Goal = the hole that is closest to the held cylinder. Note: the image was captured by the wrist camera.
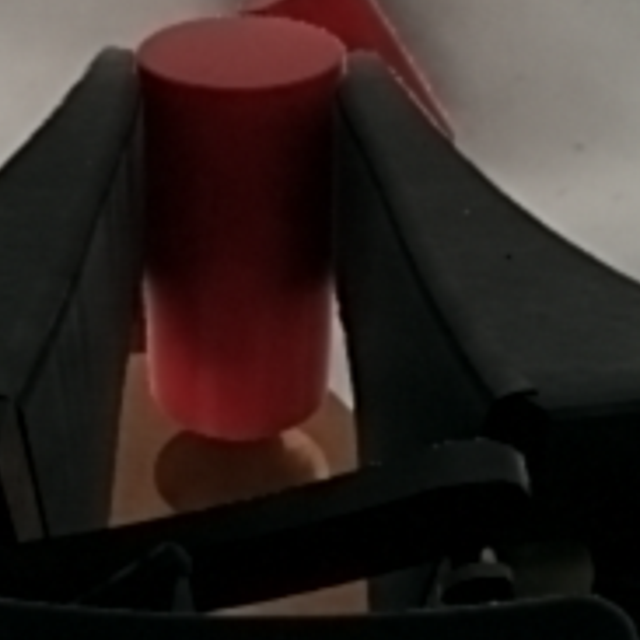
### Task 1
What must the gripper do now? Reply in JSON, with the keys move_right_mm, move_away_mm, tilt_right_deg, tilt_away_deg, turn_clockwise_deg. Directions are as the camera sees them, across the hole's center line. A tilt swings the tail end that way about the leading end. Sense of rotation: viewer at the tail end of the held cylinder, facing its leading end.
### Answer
{"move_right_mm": 0.3, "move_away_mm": 5.0, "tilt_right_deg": 0, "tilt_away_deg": 1, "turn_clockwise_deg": 0}
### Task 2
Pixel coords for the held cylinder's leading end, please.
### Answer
[240, 382]
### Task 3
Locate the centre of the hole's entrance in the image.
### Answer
[240, 470]
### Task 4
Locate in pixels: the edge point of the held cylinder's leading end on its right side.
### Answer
[330, 381]
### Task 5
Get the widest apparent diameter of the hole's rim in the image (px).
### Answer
175
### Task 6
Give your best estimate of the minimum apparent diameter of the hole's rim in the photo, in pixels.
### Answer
115
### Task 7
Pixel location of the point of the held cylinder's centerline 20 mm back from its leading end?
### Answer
[240, 262]
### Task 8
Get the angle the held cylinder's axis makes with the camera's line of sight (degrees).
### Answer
50
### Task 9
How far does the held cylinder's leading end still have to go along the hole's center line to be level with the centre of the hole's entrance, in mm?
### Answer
22 mm
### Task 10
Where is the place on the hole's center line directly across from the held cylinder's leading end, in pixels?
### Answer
[242, 360]
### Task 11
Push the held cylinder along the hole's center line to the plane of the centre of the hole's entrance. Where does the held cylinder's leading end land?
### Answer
[238, 493]
